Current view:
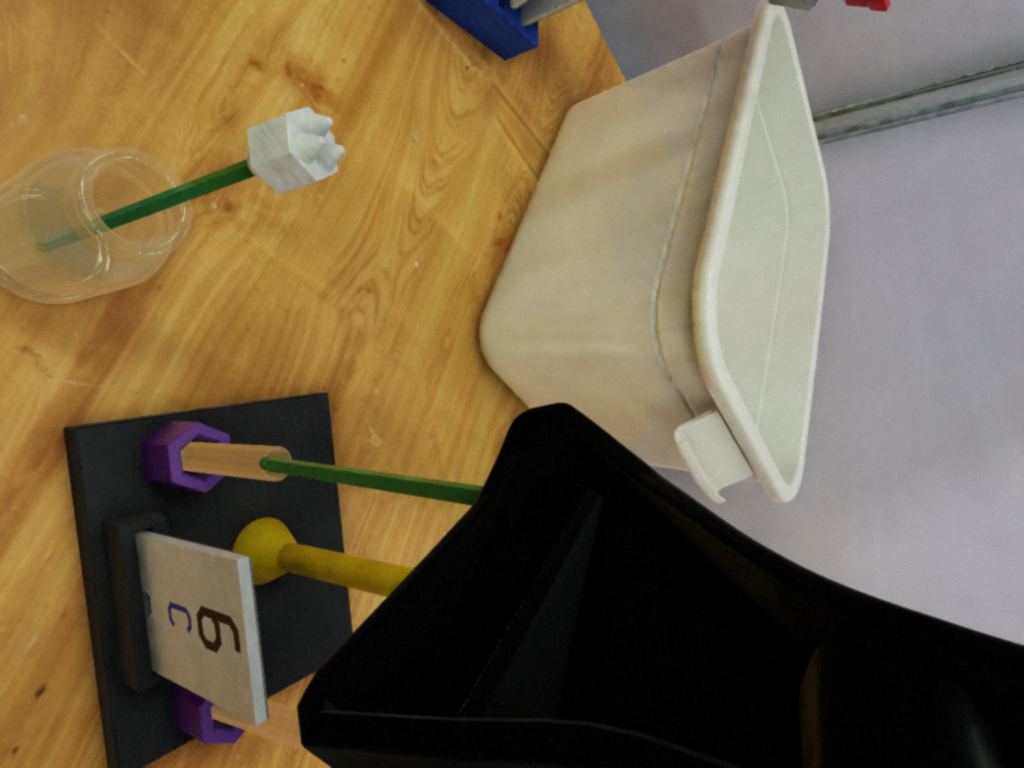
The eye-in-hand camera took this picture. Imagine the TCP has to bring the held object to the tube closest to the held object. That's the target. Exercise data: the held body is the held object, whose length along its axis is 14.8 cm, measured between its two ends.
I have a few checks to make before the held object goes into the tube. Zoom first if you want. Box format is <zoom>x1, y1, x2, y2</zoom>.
<zoom>170, 390, 320, 540</zoom>
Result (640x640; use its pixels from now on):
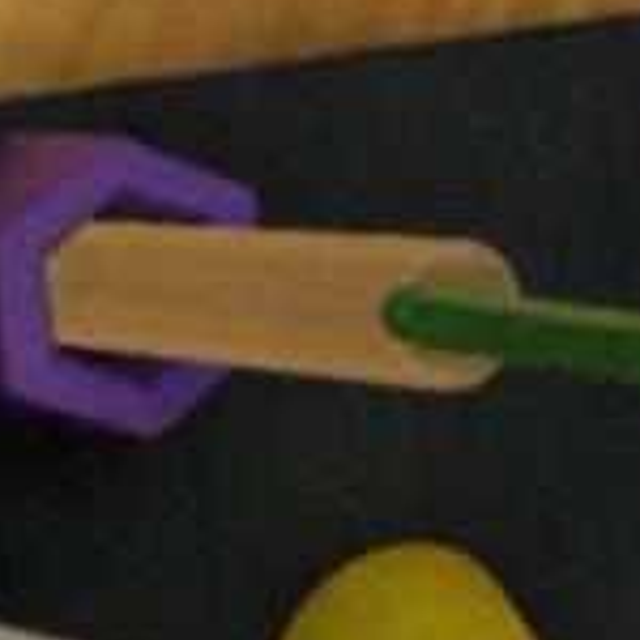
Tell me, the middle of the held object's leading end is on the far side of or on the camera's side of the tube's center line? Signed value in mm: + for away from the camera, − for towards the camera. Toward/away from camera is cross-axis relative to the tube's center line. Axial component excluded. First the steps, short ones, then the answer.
Leading end at (396, 311), tube at (456, 314)
Gap along the axis ≈ 7.0 mm
Pushed straight in, it lands at (348, 307)
Its miss has a component of 108.8 px towards the camera
Scale that way ≈ 10.89 px/mm
Offset = 108.8 / 10.89 = 10.0 mm
Answer: -10.0
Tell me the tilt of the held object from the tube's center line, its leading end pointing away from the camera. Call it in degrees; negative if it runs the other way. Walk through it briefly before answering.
If it were straight, the held object would be seen about 32° from end-on
It's seen about 29° from end-on
Its back end leans 32 - 29 = 3° towards the camera, so its leading end points away from the camera
Answer: +3
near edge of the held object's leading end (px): (371, 308)
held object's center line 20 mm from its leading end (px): (532, 331)
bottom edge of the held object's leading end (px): (392, 338)
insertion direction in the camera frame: [-0.80, 0.03, 0.60]
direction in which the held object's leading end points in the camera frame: [-0.76, 0.00, 0.65]
